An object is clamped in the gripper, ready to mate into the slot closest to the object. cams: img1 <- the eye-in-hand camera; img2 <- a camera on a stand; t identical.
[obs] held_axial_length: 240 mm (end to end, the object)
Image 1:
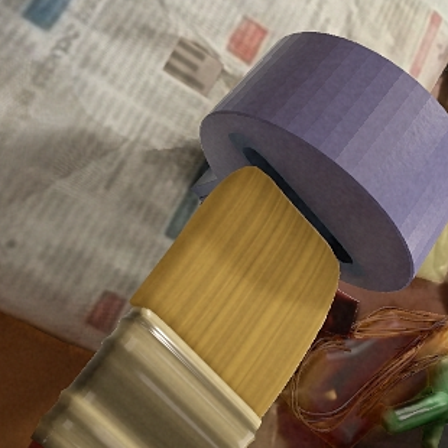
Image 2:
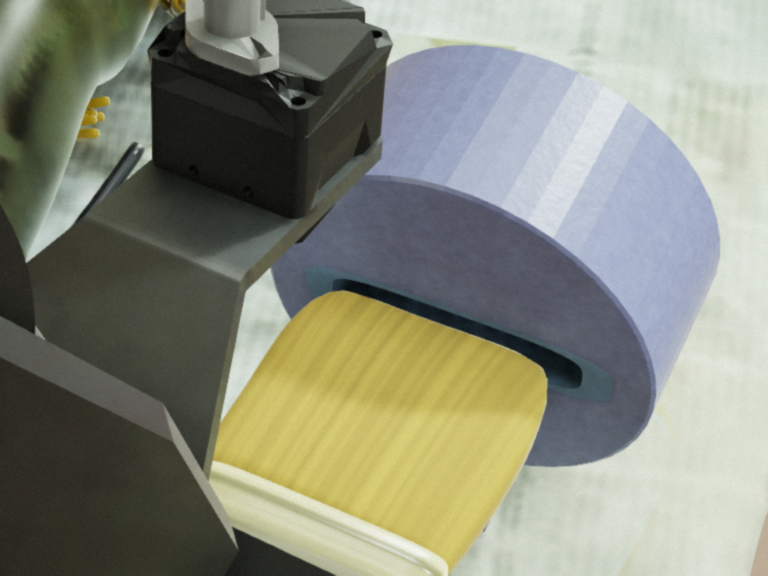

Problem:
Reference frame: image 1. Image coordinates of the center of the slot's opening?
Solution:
[298, 207]
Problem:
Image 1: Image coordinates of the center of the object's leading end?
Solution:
[299, 212]
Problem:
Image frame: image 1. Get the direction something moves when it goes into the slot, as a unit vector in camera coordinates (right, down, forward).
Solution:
[0.57, -0.65, 0.50]
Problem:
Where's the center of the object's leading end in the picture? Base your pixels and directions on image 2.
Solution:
[444, 327]
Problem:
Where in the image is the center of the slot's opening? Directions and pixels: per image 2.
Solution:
[454, 332]
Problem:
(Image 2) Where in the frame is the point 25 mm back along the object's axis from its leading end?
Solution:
[394, 402]
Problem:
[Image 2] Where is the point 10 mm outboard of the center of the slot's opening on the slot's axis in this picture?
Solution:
[435, 365]
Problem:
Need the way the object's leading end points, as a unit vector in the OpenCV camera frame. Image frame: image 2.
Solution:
[0.44, -0.62, 0.65]
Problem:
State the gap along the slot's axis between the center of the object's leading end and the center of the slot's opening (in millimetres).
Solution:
3 mm
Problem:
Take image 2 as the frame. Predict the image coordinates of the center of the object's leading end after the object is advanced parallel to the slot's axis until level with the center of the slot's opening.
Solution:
[450, 316]
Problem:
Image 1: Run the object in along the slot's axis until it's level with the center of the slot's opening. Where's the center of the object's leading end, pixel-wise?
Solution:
[304, 205]
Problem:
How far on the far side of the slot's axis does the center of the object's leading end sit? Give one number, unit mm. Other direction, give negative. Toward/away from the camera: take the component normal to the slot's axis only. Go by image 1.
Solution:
-5
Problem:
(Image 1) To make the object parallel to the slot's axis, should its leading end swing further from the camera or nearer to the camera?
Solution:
nearer
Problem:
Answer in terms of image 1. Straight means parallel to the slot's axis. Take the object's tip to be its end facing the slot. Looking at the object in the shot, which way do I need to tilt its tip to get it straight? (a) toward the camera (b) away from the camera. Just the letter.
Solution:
a
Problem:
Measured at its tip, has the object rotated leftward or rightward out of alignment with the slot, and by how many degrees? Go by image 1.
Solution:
Leftward, 2.4°
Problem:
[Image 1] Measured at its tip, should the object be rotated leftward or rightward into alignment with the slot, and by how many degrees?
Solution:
Rightward, 2.4°
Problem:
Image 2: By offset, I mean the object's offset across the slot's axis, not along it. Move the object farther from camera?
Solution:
Yes
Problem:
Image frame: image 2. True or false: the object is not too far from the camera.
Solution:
True
